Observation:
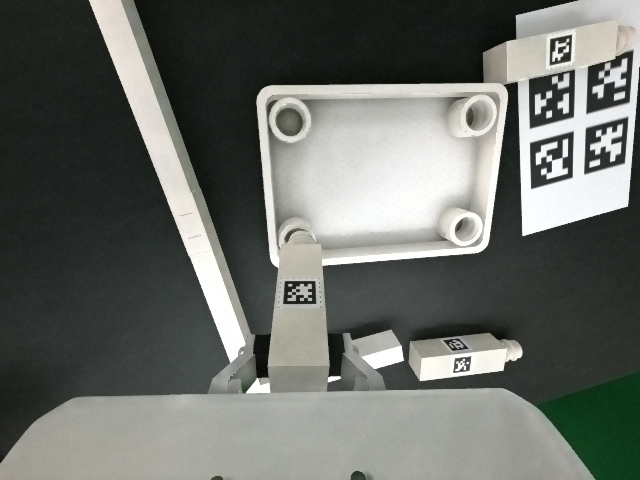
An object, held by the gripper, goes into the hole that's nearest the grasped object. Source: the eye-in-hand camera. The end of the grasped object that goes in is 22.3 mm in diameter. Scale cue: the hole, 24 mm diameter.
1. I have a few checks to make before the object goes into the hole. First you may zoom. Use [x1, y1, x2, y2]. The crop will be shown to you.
[240, 210, 370, 340]
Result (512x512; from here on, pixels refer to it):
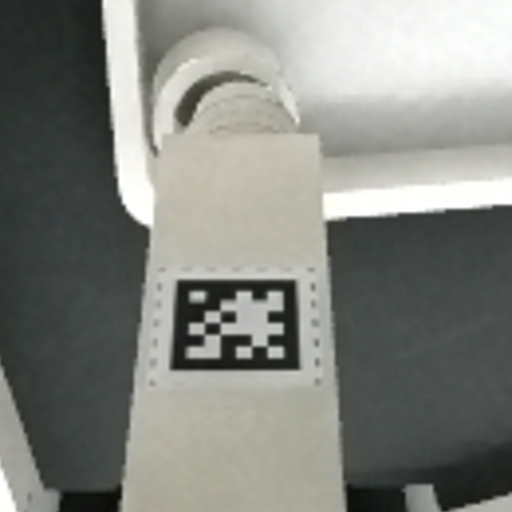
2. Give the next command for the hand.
Swing the object's back end 8.7 degrees right and 17.9 degrees toward the camera, pivoting on its leading end. Move the object 3.2 mm left and 3.3 mm away from the camera. Then slide it straight in.
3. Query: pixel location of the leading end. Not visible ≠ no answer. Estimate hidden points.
(241, 117)
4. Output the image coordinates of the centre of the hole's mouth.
(228, 123)
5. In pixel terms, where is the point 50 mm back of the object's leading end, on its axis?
(238, 278)
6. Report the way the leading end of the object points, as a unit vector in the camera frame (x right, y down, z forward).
[-0.04, -0.58, 0.81]
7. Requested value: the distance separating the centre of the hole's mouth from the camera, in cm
26.6 cm
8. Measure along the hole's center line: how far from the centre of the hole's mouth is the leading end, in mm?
Unclear at this size: about 0 to 19 mm. A closer look would settle it.
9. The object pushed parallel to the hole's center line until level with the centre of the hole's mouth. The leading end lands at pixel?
(238, 106)
